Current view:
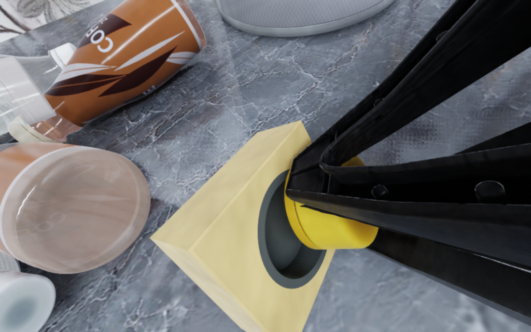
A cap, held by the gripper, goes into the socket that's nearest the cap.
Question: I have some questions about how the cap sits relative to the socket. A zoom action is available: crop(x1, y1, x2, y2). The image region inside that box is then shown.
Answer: crop(120, 42, 410, 332)
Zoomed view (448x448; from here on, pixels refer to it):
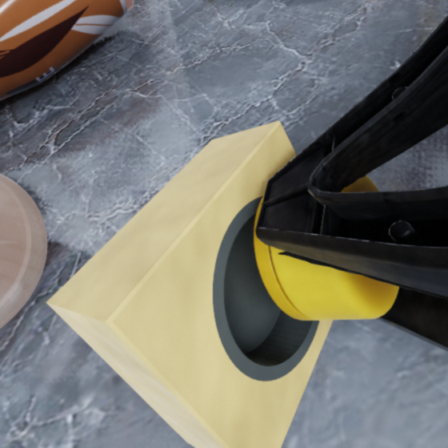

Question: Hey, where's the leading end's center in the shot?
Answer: [298, 248]

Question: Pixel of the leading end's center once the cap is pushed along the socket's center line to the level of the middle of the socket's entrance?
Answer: [287, 248]

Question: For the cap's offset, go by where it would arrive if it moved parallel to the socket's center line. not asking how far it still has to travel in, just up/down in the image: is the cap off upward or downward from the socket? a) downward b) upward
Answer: b

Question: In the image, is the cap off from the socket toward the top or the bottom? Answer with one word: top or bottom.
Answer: top

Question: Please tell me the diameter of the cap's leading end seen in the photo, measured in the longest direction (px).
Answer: 140 px

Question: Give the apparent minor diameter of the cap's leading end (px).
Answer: 79 px

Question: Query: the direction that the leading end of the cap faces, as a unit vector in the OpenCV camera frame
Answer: [-0.69, 0.24, 0.69]

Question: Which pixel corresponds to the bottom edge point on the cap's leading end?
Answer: [305, 320]

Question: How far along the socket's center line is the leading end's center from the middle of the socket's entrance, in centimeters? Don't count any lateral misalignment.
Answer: 0.31 cm

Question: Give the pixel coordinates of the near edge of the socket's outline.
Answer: [223, 283]

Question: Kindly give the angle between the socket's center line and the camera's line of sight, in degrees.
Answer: 53°

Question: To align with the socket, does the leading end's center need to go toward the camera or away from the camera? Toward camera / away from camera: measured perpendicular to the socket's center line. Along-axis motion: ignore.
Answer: Toward

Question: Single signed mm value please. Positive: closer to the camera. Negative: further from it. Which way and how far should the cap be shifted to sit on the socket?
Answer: 3.2

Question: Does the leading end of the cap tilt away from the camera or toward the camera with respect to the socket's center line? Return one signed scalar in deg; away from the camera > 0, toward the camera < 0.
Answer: 1

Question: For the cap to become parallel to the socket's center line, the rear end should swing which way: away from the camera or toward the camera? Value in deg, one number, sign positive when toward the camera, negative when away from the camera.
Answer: -1

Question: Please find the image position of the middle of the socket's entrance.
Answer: [277, 283]

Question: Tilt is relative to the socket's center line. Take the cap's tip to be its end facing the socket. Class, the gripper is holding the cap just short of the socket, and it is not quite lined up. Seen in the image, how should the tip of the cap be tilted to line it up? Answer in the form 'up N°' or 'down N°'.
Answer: up 8°

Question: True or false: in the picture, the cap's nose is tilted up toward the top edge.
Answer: False
